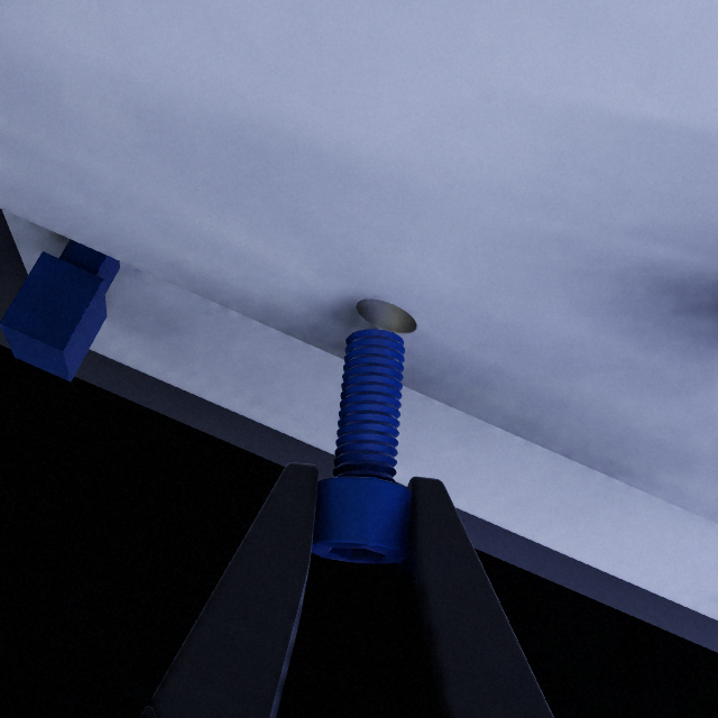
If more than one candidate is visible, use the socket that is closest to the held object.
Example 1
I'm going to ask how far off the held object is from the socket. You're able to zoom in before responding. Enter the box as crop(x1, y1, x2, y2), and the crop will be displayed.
crop(100, 210, 500, 610)
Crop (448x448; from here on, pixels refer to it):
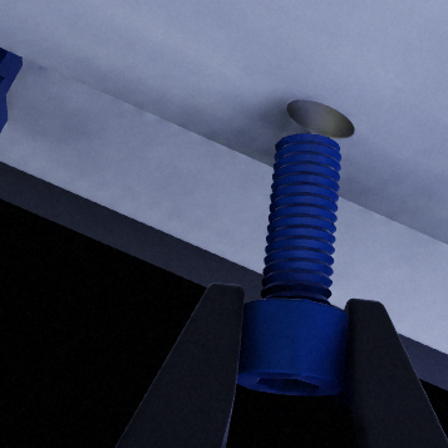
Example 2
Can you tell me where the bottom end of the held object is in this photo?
(308, 147)
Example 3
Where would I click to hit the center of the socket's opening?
(320, 120)
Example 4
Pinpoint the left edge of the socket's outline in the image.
(287, 107)
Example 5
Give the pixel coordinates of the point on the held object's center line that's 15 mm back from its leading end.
(298, 266)
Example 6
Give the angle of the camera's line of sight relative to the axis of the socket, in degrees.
65
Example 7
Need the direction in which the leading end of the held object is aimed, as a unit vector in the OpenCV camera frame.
[0.09, -0.91, 0.39]
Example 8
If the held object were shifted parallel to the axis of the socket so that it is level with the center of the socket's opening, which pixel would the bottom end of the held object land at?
(325, 105)
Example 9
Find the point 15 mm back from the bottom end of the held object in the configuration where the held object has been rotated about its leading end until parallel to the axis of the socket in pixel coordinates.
(263, 259)
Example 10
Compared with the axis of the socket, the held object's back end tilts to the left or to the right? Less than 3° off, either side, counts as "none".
Right
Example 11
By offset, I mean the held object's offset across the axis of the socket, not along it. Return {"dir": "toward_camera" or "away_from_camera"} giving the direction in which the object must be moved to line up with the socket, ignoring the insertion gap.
{"dir": "away_from_camera"}
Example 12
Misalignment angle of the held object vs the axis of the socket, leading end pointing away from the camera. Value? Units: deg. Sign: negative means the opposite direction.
3
